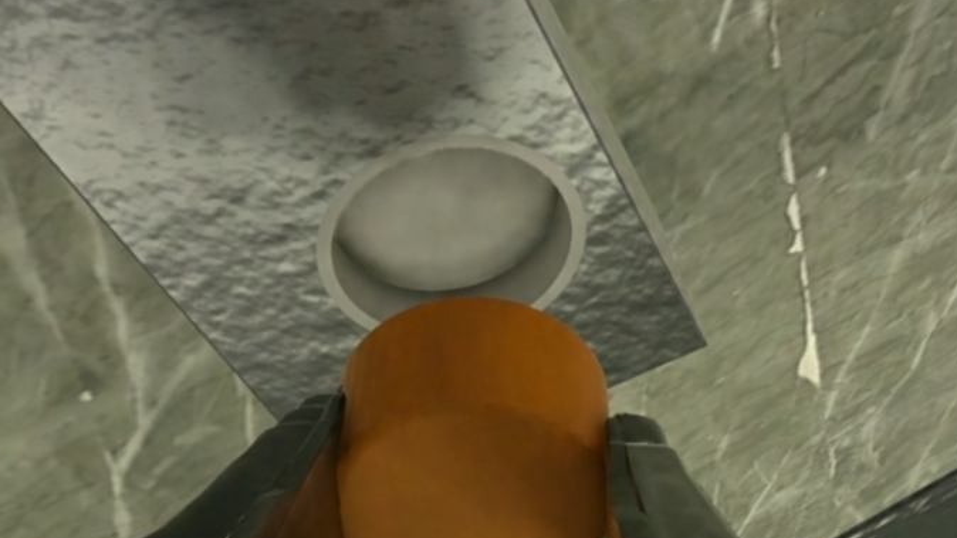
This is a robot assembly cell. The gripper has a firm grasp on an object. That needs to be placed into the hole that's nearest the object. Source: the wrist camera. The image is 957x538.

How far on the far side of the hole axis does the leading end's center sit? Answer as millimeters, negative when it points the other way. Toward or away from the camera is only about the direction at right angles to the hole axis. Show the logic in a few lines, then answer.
Leading end at (473, 403), hole at (453, 246)
Gap along the axis ≈ 35.1 mm
Pushed straight in, it lands at (435, 200)
Its miss has a component of 48.0 px nearer to the camera
Scale that way ≈ 6.14 px/mm
Offset = 48.0 / 6.14 = 7.8 mm
So: -7.8
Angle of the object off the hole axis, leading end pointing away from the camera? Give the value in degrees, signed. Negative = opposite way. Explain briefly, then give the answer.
Leading end at (473, 403)
10 mm back along its center line: (471, 471)
If it were straight, that would be at (487, 475)
The difference has a component of 6.0 px nearer to the camera
At about 6.68 px/mm, that's 6.0 / 6.68 = 0.9 mm
Its back end leans asin(0.9 / 10) = 5° that way, so its leading end points further from the camera
So: 5
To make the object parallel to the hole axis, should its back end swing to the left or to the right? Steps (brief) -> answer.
Leading end at (473, 403)
10 mm back along its center line: (471, 471)
If it were straight, that would be at (487, 475)
The difference has a component of 14.5 px to the left
At about 10.11 px/mm, that's 14.5 / 10.11 = 1.4 mm
Its back end leans asin(1.4 / 10) = 8° that way, so its leading end points to the right
So: Right
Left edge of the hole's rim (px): (333, 269)
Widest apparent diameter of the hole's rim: 242 px
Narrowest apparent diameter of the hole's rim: 185 px
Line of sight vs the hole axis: 40 degrees
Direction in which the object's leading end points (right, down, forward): [-0.01, -0.56, 0.83]
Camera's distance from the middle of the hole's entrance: 17.7 cm
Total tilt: 10 degrees
